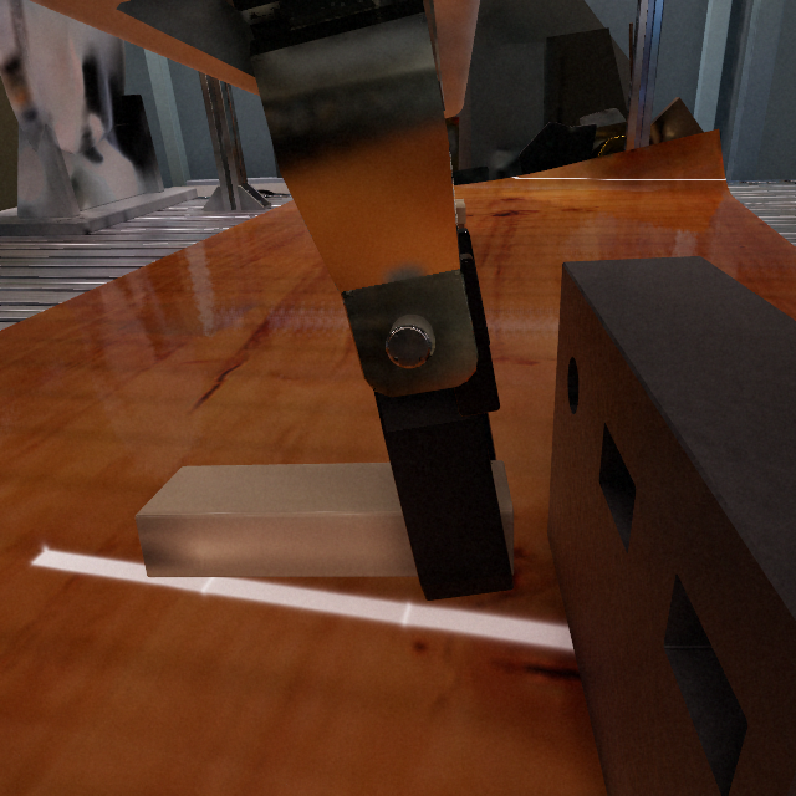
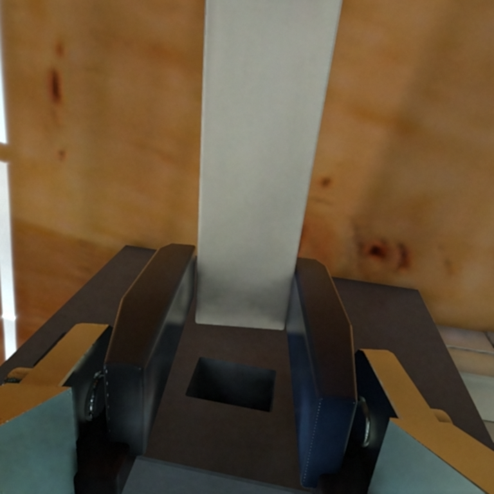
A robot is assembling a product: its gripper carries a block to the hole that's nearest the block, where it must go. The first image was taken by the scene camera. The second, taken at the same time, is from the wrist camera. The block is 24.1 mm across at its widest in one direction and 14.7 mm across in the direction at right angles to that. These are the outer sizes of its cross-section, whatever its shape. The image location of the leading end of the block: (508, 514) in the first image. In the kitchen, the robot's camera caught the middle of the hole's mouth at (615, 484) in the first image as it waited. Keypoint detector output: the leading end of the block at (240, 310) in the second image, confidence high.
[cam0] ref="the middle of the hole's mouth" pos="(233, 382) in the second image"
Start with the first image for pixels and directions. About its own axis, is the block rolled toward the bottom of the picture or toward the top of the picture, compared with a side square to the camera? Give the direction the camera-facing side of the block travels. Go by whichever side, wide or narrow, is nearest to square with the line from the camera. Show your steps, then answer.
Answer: Across its leading end, its midline runs from (508, 545) to (508, 483)
Square to the camera, that would run from (510, 550) to (507, 479)
So it's rolled about 29° toward the bottom of the picture
Final answer: down

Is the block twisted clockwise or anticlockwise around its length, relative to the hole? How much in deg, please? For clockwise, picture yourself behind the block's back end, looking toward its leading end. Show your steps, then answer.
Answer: Across its leading end, its midline runs from (508, 545) to (508, 483)
Matched to the hole, that would run from (508, 542) to (509, 485)
So it's rolled about 8° anticlockwise
Final answer: anticlockwise, 8°

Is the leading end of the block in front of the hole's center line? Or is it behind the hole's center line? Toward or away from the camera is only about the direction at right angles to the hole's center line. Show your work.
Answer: The first image: leading end at (508, 514), hole at (615, 484)
The second image: leading end at (240, 310), hole at (233, 382)
Let g be the gap along the axis, d the offset away from the first image's camera, and s the offset downward in the first image
s ≈ 5.9 mm
In the first image it looks 21.6 mm out along the axis: 0.97 g + 0.24 d - 0.01 s = 21.6
In the second image it looks 0.2 mm across the axis (right is positive): 0.87 d - 0.49 s = 0.2
Solving: g = 21.4 mm, d = 3.6 mm
Final answer: behind

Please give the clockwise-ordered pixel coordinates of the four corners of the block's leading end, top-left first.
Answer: (503, 459), (514, 511), (514, 578), (503, 517)

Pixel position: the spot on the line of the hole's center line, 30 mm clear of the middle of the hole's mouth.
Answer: (467, 486)

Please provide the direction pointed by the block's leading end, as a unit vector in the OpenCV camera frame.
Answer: [1.00, -0.03, -0.09]

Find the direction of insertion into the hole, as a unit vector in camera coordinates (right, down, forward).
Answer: [1.00, -0.03, -0.08]

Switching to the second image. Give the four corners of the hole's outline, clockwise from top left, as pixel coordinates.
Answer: (199, 356), (276, 370), (272, 413), (184, 395)

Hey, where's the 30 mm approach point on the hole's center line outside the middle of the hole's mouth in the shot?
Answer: (240, 300)

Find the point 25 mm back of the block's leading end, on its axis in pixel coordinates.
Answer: (248, 232)

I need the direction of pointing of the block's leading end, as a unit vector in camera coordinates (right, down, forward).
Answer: [-0.09, 0.88, 0.46]

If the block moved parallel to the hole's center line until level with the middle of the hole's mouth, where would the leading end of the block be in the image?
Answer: (235, 365)

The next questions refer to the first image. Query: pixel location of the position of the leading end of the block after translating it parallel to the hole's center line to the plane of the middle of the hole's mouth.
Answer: (613, 513)

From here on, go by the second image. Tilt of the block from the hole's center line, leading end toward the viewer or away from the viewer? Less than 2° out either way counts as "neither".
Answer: neither

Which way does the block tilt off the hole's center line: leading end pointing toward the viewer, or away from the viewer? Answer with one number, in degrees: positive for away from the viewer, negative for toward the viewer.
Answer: 0
